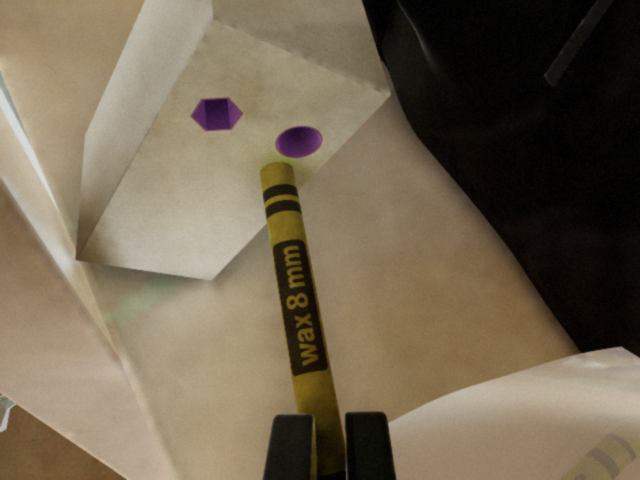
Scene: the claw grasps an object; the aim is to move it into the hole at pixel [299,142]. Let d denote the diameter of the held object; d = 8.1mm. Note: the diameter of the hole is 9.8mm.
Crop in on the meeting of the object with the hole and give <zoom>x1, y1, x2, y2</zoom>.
<zoom>160, 70, 390, 300</zoom>
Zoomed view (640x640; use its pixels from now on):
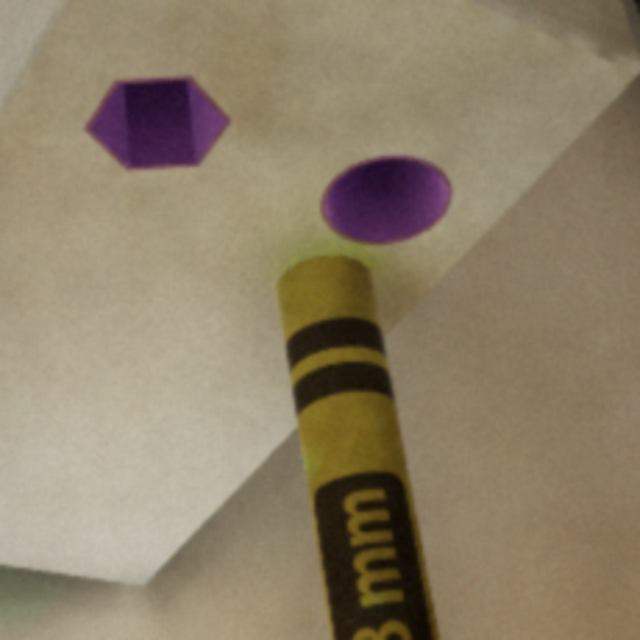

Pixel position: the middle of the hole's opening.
(386, 201)

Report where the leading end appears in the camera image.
(323, 278)

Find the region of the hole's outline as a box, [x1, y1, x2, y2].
[326, 158, 446, 241]

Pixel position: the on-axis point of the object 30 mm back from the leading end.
(381, 616)

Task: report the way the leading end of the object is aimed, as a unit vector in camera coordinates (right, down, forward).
[-0.18, -0.91, 0.38]

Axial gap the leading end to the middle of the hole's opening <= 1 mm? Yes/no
yes

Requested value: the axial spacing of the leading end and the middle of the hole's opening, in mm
0.9 mm

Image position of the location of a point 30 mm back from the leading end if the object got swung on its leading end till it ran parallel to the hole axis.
(371, 598)

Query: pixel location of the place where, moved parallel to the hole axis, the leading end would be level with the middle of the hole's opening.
(322, 270)

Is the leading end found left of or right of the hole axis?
left

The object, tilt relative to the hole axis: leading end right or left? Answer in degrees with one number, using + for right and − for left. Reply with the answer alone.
-1

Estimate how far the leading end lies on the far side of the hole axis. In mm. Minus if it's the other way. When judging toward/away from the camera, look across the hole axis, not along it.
+7.4

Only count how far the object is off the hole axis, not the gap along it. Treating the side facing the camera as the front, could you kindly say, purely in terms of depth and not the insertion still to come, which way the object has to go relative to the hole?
Toward the front

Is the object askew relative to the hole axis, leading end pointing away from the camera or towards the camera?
towards
